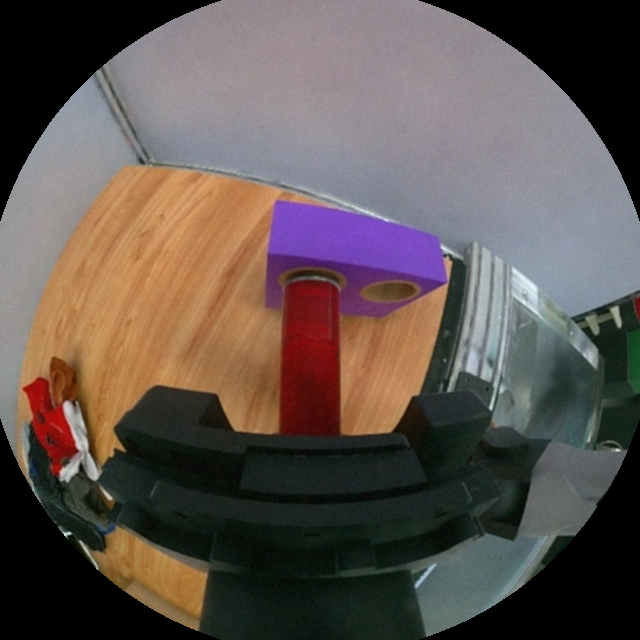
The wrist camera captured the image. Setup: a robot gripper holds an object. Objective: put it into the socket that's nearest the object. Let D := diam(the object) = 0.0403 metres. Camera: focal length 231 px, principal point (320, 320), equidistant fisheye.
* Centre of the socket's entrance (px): (312, 282)
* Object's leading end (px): (311, 288)
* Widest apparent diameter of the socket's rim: 58 px
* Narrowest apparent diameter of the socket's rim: 23 px
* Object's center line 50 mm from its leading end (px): (310, 359)
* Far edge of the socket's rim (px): (312, 292)
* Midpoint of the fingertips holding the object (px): (307, 436)
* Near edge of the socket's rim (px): (312, 269)
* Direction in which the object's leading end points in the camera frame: [0.01, -0.96, 0.29]
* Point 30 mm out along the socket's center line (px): (311, 323)
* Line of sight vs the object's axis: 66 degrees
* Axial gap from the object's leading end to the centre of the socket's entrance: 4.9 mm
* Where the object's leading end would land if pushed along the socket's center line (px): (311, 282)
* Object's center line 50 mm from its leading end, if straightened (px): (309, 360)
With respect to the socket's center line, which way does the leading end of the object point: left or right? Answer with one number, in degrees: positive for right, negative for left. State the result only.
-1
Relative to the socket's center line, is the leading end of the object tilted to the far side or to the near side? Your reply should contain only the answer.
Far side
